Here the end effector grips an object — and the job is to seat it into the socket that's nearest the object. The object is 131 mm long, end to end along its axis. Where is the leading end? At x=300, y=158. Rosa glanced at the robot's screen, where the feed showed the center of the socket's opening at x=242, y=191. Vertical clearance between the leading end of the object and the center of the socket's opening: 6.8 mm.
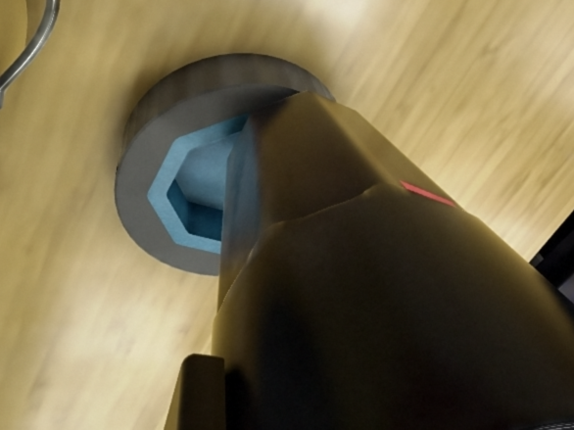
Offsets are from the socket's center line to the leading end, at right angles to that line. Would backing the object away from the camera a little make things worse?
No
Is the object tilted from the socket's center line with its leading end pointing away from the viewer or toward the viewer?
Away
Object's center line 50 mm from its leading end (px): x=336, y=245
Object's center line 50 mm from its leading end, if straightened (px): x=337, y=271
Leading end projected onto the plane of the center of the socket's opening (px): x=296, y=146
